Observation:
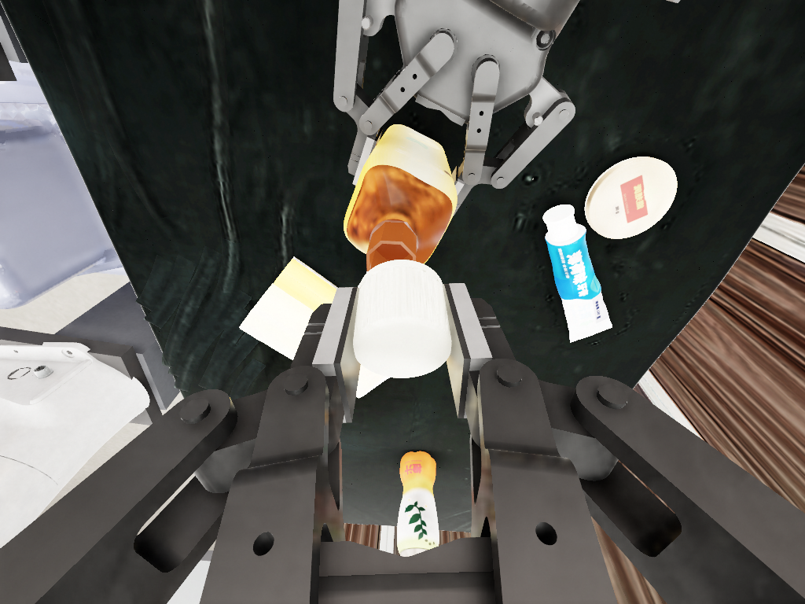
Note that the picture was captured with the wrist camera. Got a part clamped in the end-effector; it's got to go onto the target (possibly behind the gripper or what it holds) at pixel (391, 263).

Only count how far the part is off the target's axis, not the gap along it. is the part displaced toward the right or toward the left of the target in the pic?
toward the right
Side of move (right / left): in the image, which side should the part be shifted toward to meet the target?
Left
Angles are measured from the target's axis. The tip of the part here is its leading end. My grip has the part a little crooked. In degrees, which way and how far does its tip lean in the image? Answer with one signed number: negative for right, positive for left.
4°
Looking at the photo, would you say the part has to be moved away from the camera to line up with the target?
Yes
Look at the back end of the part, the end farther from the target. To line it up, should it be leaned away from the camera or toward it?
Toward it
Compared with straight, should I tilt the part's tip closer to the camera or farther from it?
Farther from the camera.
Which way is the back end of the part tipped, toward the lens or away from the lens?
Away from the lens
